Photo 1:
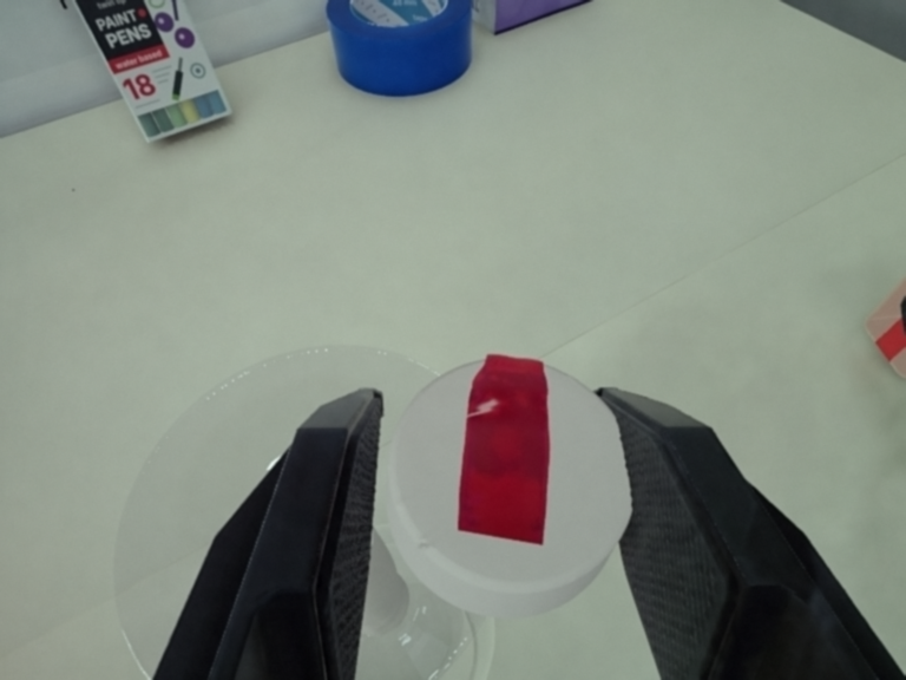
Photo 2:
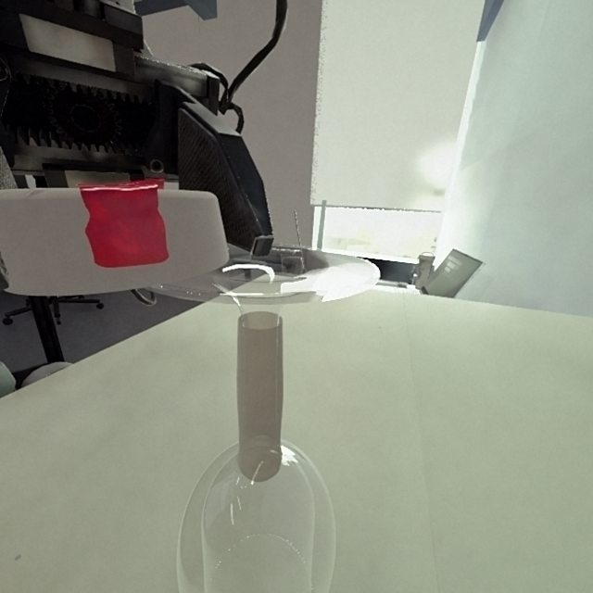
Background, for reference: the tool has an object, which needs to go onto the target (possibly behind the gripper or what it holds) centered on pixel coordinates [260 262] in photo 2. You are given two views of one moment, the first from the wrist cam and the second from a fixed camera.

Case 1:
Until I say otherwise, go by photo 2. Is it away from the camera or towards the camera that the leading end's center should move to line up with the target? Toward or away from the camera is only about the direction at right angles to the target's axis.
away
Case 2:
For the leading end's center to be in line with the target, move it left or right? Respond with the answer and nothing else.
right
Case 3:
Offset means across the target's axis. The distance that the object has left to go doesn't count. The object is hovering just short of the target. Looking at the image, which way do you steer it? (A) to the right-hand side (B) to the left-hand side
A
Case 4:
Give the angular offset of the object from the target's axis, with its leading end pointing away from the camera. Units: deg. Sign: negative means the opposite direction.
0
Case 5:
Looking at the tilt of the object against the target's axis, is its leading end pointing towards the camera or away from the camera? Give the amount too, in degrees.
0°
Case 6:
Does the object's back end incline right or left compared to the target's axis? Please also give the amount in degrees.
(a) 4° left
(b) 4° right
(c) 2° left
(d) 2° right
a
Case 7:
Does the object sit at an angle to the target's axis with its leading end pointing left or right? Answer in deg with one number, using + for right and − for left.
4
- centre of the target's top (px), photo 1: (316, 506)
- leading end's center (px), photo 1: (503, 491)
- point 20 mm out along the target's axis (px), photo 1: (286, 459)
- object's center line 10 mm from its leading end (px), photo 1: (509, 470)
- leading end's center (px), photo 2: (134, 265)
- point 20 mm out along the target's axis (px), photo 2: (261, 191)
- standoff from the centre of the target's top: 2.4 mm
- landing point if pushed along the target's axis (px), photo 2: (136, 275)
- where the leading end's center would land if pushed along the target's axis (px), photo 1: (502, 496)
